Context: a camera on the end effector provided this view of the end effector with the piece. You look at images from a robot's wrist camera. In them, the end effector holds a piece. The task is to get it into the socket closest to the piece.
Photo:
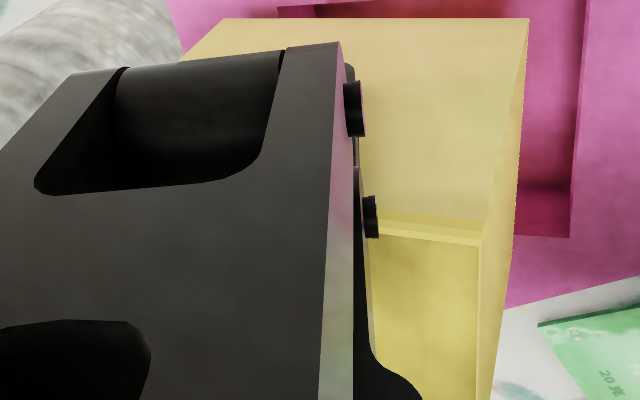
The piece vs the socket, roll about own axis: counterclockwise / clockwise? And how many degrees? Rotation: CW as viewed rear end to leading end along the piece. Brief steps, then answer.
Across its leading end, its midline runs from [253, 138] to [519, 158]
Matched to the socket, that would run from [254, 142] to [519, 152]
So it's rolled about 2° clockwise
Answer: 2° clockwise
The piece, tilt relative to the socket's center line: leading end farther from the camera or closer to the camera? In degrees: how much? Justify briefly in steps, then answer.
Leading end at [375, 147]
10 mm back along its center line: [364, 169]
If it were straight, that would be at [365, 169]
The difference has a component of 0.4 px farther from the camera
At about 3.13 px/mm, that's 0.4 / 3.13 = 0.1 mm
Its rear end leans asin(0.1 / 10) = 1° that way, so its leading end points closer to the camera
Answer: 1° closer
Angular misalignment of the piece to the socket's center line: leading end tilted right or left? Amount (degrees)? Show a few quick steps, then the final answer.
Leading end at [375, 147]
10 mm back along its center line: [364, 169]
If it were straight, that would be at [365, 169]
The difference has a component of 0.7 px left
At about 4.03 px/mm, that's 0.7 / 4.03 = 0.2 mm
Its rear end leans asin(0.2 / 10) = 1° that way, so its leading end points right
Answer: 1° right
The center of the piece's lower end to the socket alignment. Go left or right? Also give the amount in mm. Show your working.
Leading end at [375, 147], socket at [430, 129]
Gap along the axis ≈ 9.0 mm
Pushed straight in, it lands at [383, 128]
Its miss has a component of 43.6 px left
Scale that way ≈ 3.76 px/mm
Offset = 43.6 / 3.76 = 11.6 mm
Answer: 11.6 mm right
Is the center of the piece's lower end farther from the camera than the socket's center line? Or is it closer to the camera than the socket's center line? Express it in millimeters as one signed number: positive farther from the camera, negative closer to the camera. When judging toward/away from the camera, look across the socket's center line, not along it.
5.1
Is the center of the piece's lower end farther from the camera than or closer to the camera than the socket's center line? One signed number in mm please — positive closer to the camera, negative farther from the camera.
-5.1
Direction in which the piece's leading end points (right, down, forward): [0.33, -0.62, 0.71]
